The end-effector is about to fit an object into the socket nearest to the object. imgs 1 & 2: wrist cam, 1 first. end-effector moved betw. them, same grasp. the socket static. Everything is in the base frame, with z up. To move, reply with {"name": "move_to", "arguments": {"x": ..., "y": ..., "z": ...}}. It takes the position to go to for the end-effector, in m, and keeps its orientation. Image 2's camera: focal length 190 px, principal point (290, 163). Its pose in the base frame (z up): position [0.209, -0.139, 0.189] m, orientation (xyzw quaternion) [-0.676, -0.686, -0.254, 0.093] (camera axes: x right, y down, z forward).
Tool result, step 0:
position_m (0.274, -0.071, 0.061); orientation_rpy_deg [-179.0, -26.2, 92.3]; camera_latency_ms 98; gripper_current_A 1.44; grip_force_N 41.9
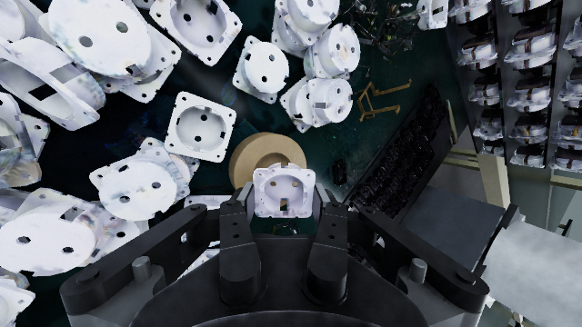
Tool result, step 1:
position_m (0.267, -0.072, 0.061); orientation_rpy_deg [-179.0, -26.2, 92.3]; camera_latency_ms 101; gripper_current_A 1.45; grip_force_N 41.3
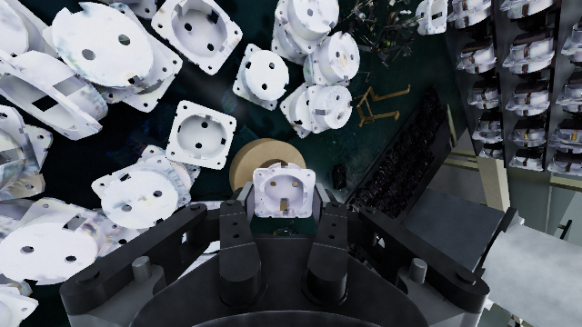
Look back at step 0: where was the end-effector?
(0.274, -0.071, 0.061)
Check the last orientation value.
[-179.0, -26.2, 92.3]
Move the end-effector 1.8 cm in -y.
{"name": "move_to", "arguments": {"x": 0.267, "y": -0.090, "z": 0.061}}
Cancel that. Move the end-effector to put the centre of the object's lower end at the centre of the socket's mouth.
{"name": "move_to", "arguments": {"x": 0.271, "y": -0.071, "z": 0.037}}
